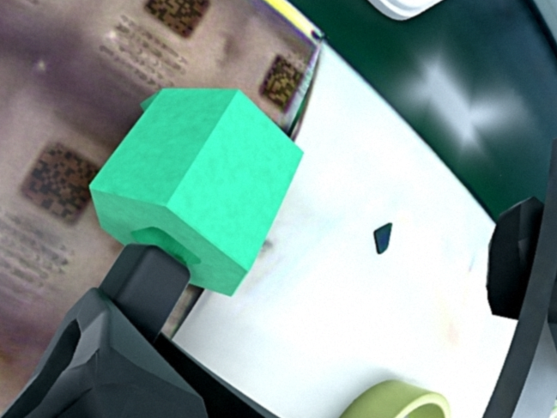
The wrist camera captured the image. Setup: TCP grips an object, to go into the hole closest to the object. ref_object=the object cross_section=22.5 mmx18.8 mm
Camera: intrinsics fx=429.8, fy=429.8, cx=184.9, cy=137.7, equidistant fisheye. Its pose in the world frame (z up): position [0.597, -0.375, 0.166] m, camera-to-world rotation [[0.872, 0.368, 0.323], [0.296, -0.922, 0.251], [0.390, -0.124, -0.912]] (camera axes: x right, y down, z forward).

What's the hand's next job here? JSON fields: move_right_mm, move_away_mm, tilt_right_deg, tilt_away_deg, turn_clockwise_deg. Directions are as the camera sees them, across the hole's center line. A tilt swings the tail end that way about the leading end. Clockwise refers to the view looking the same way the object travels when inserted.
{"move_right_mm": -0.3, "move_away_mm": -4.2, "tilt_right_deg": 0, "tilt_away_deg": -5, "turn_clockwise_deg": -4}

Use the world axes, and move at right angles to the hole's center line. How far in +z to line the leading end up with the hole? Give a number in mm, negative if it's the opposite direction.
3.7

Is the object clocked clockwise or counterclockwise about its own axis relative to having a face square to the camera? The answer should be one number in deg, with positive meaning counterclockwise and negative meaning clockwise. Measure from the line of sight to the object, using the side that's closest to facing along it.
-25

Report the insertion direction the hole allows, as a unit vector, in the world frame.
[0.32, 0.92, -0.21]

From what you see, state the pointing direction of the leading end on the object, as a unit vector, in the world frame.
[0.29, 0.95, -0.13]
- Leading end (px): (161, 254)
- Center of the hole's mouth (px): (164, 247)
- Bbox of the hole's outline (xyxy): [126, 225, 206, 265]
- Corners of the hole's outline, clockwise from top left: (126, 232), (156, 225), (206, 263), (170, 265)
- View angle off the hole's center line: 72°
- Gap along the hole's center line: 1.2 mm
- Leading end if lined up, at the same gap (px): (162, 250)
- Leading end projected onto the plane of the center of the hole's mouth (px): (163, 251)
